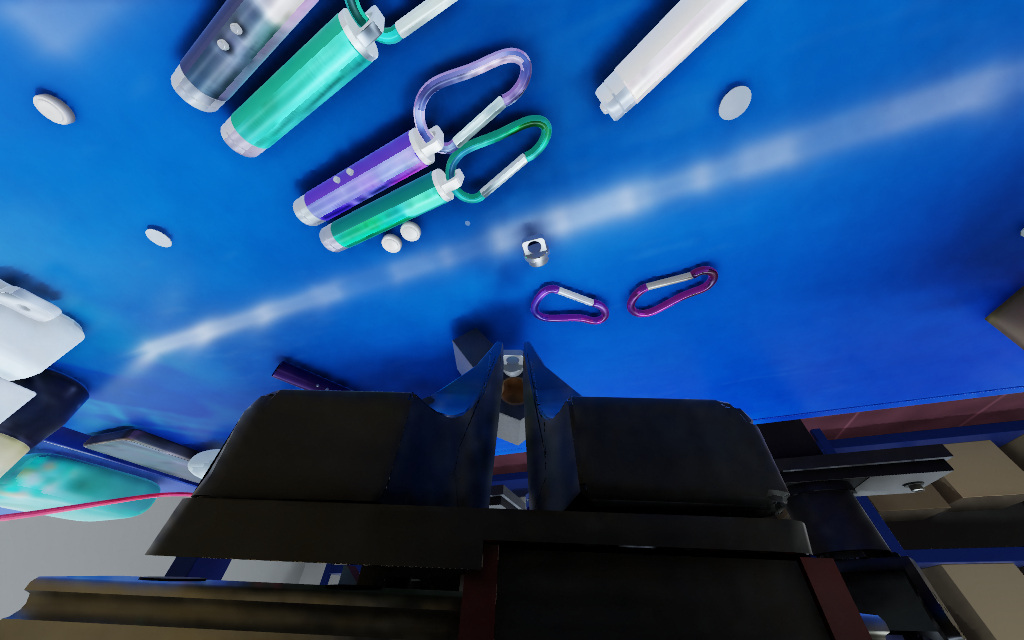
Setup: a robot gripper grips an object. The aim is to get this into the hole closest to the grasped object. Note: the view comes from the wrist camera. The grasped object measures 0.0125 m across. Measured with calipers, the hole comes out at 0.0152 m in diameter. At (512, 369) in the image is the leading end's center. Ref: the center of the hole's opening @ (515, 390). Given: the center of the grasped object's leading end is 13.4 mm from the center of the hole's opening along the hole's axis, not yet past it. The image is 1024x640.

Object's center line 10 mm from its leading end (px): (512, 356)
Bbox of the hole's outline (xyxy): [500, 378, 529, 403]
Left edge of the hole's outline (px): (500, 389)
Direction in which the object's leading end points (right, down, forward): [0.01, 0.71, 0.71]
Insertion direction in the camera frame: [-0.02, 0.70, 0.72]
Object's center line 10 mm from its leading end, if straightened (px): (513, 357)
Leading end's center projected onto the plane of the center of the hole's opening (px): (512, 383)

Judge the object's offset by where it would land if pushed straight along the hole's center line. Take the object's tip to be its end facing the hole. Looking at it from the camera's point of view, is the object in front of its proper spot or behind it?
behind

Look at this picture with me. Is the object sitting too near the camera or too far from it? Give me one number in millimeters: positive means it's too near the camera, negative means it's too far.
-4 mm

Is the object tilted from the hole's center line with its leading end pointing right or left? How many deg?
2° right
